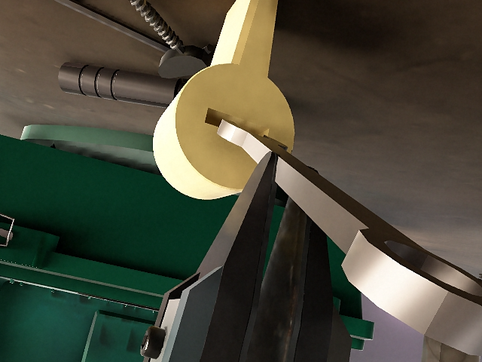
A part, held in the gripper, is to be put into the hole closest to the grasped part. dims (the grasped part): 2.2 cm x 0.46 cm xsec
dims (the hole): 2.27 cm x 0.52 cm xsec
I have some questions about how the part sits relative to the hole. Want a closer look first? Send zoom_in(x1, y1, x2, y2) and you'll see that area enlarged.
zoom_in(160, 0, 450, 290)
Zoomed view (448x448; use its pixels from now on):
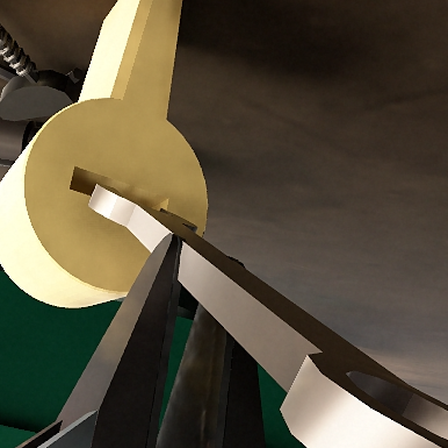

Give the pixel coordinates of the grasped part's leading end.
(133, 207)

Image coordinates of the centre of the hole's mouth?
(120, 193)

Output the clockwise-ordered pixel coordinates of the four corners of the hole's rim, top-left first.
(74, 166), (169, 198), (164, 220), (69, 188)

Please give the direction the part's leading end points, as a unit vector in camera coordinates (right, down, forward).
[-0.18, -0.26, 0.95]

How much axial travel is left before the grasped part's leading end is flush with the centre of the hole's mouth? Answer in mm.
3 mm

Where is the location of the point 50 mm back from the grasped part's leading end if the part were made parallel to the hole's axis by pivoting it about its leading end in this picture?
(266, 130)

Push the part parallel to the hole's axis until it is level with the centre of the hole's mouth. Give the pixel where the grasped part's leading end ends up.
(128, 211)

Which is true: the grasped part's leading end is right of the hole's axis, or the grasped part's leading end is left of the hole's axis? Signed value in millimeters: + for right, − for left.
2

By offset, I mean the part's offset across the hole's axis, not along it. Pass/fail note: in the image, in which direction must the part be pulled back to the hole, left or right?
Left

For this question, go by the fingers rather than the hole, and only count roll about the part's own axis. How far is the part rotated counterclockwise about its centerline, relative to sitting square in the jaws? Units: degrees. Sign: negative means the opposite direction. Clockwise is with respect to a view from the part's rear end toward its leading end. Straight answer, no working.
1

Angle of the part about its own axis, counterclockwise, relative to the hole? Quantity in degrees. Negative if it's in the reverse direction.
-5

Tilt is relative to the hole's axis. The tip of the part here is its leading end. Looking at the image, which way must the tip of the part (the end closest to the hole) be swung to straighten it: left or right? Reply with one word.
left

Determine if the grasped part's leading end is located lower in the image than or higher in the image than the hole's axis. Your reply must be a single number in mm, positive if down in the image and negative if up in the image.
4

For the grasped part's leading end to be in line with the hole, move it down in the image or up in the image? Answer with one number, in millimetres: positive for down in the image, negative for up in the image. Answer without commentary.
-4

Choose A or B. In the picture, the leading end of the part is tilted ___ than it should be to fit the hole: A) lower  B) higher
B

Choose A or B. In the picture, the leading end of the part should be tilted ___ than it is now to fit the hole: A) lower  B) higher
A
